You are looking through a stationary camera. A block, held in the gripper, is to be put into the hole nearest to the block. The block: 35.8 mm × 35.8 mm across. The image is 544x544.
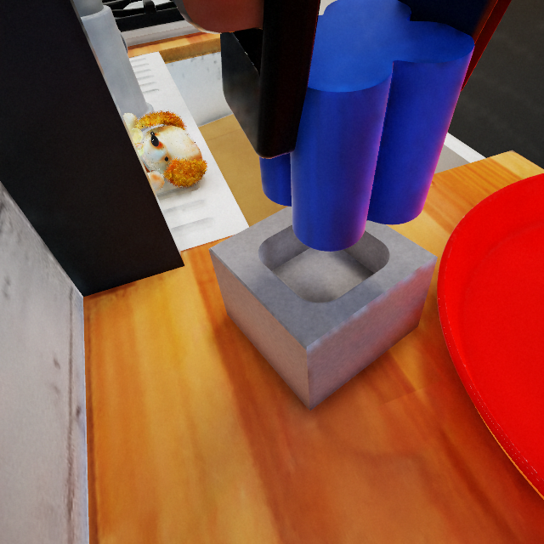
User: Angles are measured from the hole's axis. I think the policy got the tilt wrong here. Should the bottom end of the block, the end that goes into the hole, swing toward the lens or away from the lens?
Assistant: toward
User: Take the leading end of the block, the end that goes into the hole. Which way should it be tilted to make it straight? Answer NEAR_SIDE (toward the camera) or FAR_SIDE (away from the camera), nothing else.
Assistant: NEAR_SIDE
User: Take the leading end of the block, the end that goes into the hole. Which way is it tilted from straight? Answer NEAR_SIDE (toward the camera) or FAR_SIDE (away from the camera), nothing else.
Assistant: FAR_SIDE
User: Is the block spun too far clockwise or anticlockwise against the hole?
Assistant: clockwise
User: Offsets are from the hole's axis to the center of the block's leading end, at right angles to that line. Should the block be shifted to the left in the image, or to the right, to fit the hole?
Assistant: It should be shifted to the left.
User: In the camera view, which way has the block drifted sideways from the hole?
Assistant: To the right
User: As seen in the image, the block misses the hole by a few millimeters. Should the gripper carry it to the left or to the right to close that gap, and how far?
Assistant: To the left, 5 mm
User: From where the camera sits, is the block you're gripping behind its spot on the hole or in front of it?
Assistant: In front
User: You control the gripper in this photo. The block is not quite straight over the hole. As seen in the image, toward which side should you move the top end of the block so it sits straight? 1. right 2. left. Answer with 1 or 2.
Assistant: 2
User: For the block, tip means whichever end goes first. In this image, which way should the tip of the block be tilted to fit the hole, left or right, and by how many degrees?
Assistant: Right, 2.7 degrees
